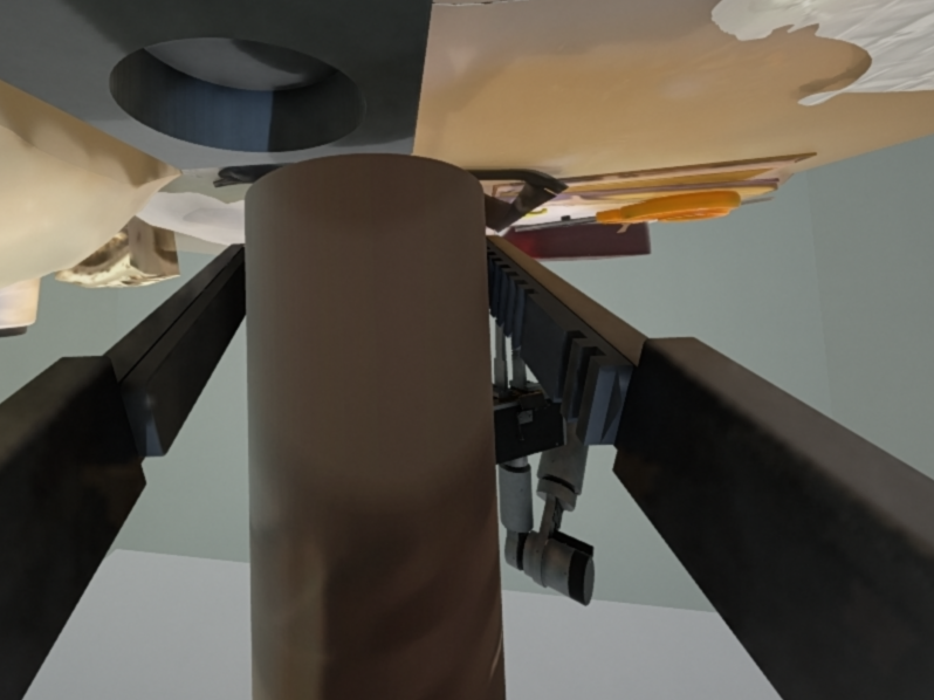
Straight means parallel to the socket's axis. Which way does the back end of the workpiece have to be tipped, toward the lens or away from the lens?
Away from the lens
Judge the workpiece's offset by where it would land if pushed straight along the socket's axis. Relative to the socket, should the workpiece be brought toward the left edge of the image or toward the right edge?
It should be brought toward the left edge.
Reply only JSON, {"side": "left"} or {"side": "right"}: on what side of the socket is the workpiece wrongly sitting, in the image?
{"side": "right"}
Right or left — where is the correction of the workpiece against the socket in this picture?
Left
